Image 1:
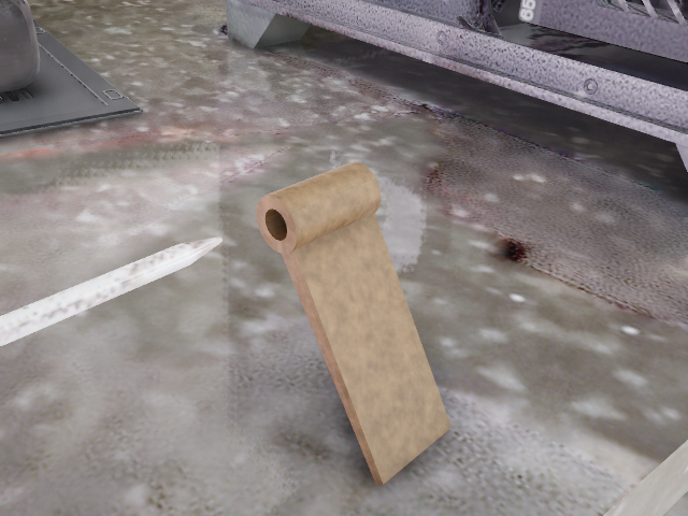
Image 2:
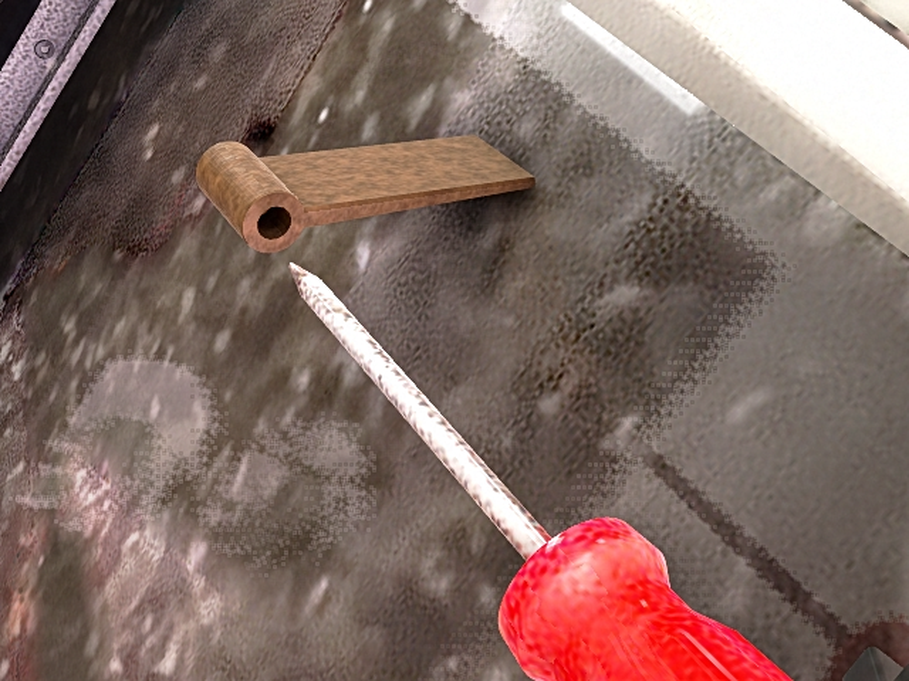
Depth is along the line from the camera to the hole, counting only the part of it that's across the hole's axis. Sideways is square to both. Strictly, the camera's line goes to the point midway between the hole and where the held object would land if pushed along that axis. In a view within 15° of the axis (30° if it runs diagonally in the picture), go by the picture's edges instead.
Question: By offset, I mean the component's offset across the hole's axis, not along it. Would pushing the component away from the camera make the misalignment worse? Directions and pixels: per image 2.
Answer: Yes
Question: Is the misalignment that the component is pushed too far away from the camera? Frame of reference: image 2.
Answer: Yes
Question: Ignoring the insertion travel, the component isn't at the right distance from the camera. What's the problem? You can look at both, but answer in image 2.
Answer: It's too far from the camera.
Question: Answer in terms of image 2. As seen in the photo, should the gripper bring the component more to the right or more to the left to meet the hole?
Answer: It should bring it more to the right.
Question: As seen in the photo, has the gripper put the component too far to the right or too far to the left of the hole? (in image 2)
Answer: It has put it too far to the left.
